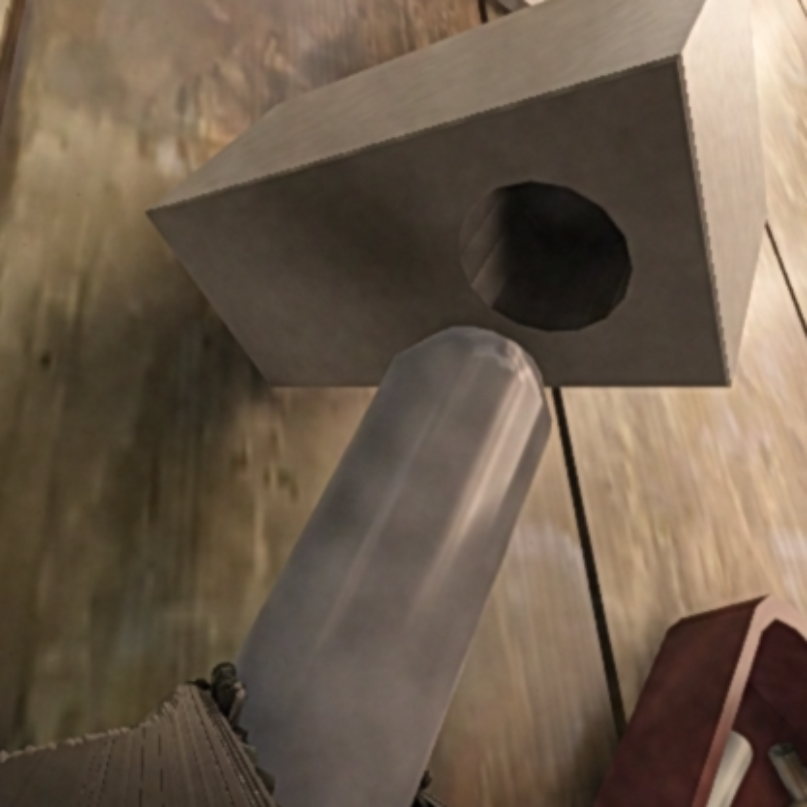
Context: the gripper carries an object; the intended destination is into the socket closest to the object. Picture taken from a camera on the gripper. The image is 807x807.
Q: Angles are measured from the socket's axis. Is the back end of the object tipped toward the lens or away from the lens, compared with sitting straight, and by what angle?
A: Away from the lens, 10.1°
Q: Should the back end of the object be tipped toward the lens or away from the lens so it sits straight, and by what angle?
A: Toward the lens, 10.1°
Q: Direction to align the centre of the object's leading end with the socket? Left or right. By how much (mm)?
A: 0 mm
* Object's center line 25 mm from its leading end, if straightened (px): (414, 495)
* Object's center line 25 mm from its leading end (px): (418, 512)
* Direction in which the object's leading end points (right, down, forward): [0.41, -0.82, 0.41]
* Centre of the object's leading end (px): (488, 357)
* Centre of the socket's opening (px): (540, 263)
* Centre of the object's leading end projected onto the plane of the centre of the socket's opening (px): (517, 303)
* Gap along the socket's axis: 13 mm
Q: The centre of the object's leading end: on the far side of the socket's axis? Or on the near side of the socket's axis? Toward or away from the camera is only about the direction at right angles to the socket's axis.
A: Far side
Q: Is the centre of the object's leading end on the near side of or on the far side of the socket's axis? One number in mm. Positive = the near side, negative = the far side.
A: -9
